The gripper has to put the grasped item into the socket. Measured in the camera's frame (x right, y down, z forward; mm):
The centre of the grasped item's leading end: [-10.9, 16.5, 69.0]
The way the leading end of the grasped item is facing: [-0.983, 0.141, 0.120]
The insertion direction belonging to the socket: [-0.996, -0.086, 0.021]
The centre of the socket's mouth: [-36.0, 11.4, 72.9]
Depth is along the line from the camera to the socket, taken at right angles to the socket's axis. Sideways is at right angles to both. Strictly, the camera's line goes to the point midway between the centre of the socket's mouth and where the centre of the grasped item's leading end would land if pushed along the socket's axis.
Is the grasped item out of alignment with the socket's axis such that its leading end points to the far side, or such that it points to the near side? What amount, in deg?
8.6° to the far side

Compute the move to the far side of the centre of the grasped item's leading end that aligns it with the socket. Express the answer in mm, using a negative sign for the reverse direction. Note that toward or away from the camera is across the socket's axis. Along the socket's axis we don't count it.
3

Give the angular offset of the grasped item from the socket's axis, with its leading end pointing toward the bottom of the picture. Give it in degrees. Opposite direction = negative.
11.4

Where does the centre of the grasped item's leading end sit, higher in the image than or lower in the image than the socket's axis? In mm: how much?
4 mm lower
